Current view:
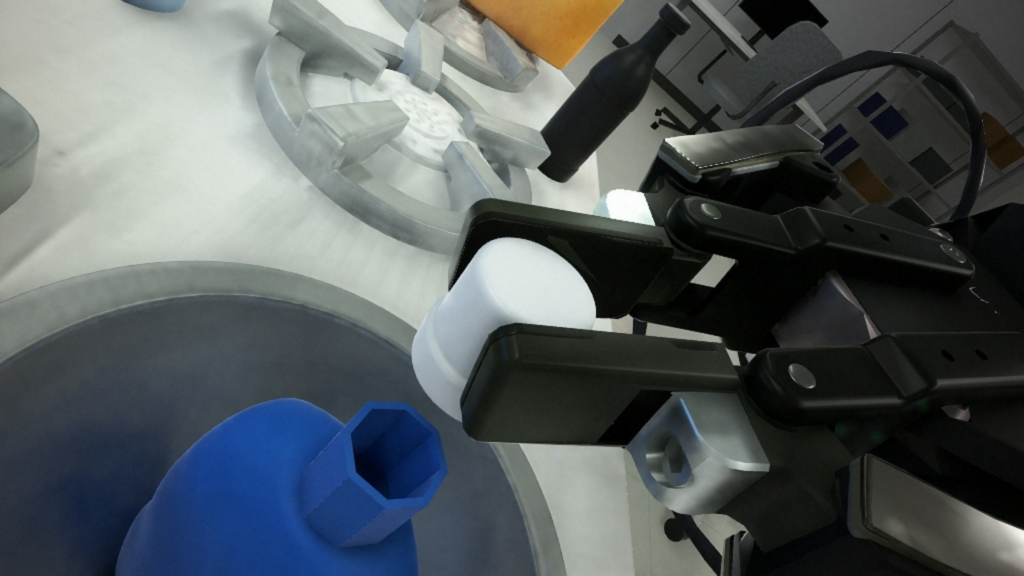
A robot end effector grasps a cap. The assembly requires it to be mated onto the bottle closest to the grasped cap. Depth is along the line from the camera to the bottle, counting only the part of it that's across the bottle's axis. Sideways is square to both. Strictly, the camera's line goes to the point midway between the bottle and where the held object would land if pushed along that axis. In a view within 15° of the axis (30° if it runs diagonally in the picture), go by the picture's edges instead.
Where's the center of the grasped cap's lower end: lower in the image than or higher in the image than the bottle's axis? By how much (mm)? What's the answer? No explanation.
Higher, 1.5 mm
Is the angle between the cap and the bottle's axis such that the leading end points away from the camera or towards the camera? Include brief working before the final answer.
If it were straight, the cap would be seen about 48° from end-on
It's seen about 44° from end-on
Its rear end leans 48 - 44 = 4° towards the camera, so its leading end points away from the camera
Final answer: Away
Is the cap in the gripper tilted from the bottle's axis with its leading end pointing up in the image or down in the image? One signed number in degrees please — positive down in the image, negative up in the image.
9
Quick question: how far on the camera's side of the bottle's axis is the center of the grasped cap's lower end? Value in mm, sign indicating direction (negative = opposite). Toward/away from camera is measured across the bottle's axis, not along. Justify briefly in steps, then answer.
Leading end at [478, 368], bottle at [397, 451]
Gap along the axis ≈ 13.1 mm
Pushed straight on, it lands at [440, 402]
Its miss has a component of 64.1 px away from the camera
Scale that way ≈ 4.36 px/mm
Offset = 64.1 / 4.36 = 14.7 mm
Final answer: -14.7
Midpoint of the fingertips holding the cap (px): [466, 314]
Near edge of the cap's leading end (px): [436, 406]
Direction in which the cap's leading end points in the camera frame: [-0.45, 0.66, 0.60]
